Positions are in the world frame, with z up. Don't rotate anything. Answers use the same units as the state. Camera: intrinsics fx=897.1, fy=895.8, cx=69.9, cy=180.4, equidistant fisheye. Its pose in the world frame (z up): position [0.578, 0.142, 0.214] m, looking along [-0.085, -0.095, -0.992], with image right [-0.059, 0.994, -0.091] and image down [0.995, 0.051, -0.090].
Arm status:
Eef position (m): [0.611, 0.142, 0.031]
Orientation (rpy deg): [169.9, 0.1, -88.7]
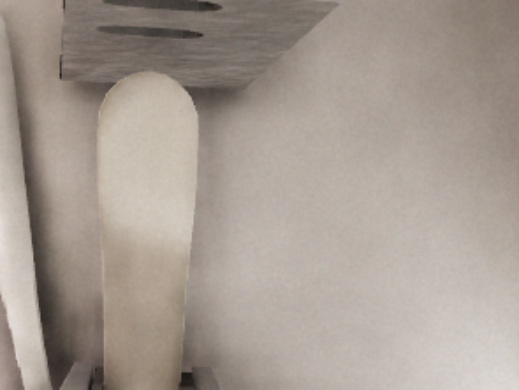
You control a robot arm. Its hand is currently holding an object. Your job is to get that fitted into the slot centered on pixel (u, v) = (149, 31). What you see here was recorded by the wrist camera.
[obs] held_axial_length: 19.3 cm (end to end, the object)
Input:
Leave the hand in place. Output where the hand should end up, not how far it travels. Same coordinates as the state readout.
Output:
[0.611, 0.142, 0.031]
